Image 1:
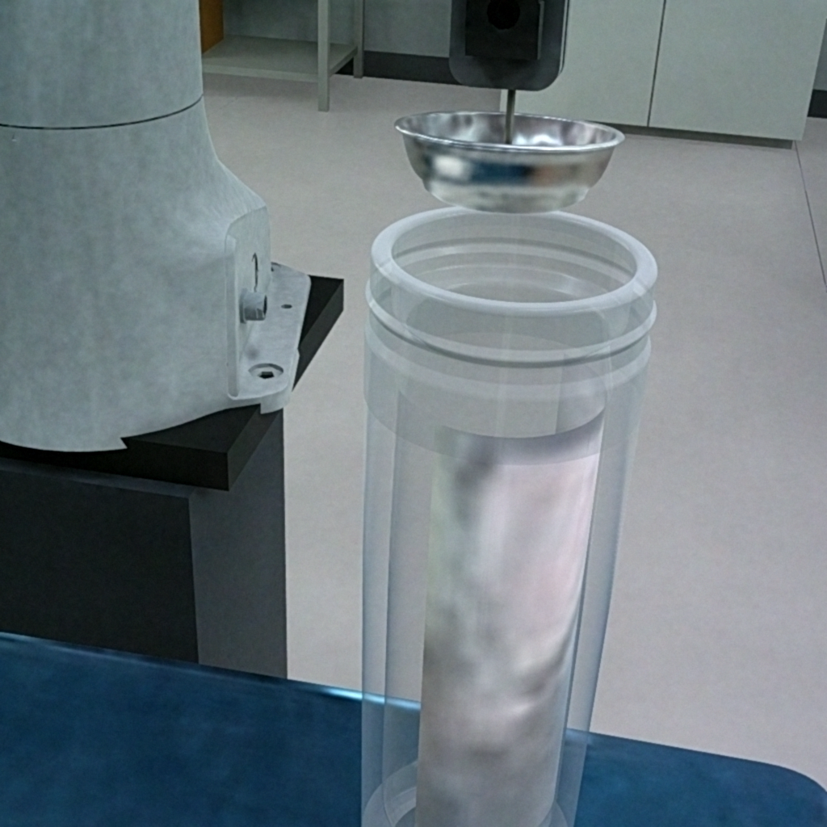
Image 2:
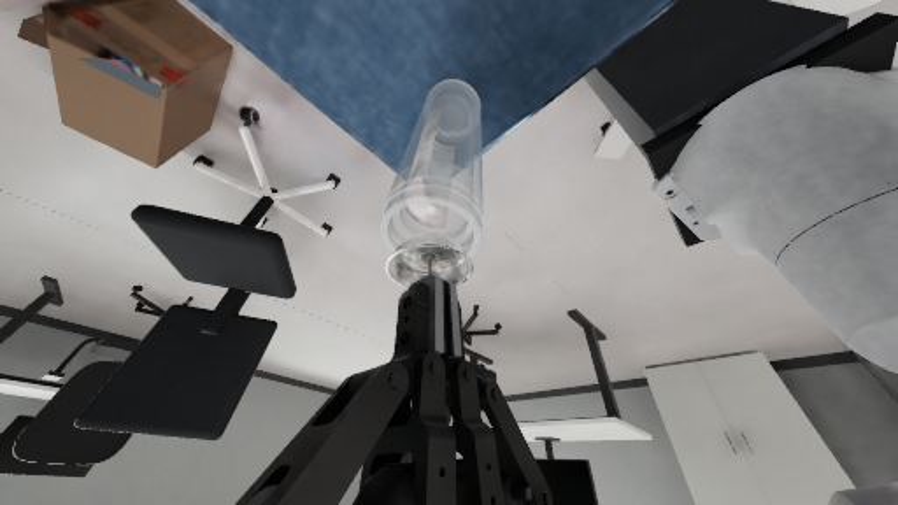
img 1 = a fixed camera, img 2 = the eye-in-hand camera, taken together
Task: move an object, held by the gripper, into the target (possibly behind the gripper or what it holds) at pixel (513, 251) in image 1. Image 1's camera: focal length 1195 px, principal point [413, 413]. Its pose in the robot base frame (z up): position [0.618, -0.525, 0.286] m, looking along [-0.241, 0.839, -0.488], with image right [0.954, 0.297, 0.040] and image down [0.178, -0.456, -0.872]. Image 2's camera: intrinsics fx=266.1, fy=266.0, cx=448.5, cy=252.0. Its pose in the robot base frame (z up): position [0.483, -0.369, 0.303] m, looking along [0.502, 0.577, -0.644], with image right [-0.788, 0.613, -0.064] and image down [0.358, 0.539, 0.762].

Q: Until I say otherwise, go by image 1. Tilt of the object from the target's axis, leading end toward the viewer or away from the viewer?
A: toward

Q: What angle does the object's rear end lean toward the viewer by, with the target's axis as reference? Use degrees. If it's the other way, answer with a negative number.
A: -7

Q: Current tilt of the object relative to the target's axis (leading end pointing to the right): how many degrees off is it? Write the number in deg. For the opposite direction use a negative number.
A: 0

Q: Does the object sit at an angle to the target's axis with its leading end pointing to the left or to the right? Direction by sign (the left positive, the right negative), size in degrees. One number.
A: 0
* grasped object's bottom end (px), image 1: [503, 199]
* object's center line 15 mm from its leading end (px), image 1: [509, 126]
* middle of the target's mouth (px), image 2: [430, 237]
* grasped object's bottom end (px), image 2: [429, 249]
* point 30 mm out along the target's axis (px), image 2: [424, 278]
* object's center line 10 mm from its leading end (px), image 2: [429, 263]
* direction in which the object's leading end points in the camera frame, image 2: [-0.04, -0.81, 0.58]
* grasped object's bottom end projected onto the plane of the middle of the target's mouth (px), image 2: [432, 234]
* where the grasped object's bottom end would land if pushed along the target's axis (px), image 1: [499, 252]

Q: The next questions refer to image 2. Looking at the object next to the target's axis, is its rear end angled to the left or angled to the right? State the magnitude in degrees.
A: 6 degrees right
